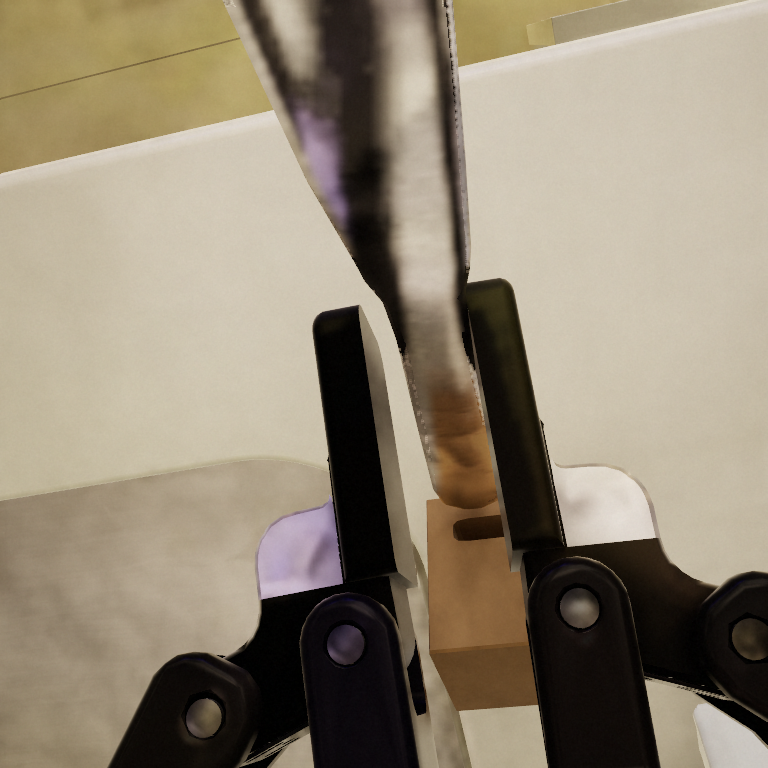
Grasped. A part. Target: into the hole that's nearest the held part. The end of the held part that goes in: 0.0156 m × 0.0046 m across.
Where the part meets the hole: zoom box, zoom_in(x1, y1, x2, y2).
zoom_in(280, 290, 630, 640)
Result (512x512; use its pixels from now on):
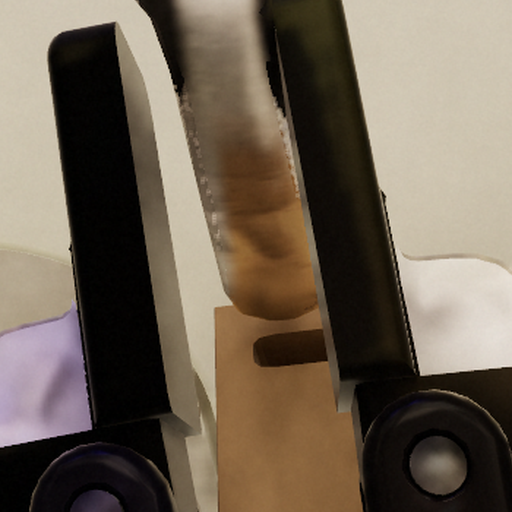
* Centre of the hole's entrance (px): (304, 347)
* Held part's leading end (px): (282, 311)
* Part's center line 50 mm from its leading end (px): (259, 215)
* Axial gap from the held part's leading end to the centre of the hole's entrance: 3.9 mm
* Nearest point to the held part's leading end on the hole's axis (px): (301, 334)
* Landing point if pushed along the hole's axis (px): (286, 323)
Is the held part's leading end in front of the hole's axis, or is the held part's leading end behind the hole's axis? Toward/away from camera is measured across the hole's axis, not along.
Behind
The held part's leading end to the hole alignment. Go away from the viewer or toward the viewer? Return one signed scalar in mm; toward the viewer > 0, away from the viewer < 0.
5.4
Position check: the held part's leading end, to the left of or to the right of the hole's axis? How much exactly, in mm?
Left, 1.9 mm
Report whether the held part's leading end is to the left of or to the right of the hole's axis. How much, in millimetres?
Left, 1.9 mm
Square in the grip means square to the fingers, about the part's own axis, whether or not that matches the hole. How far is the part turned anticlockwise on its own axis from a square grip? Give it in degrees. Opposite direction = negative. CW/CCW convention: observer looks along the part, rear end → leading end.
-3.4
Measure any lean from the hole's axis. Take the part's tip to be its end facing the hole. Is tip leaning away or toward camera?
away
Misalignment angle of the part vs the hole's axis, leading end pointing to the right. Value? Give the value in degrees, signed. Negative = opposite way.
-1.1
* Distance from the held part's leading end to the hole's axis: 5.7 mm
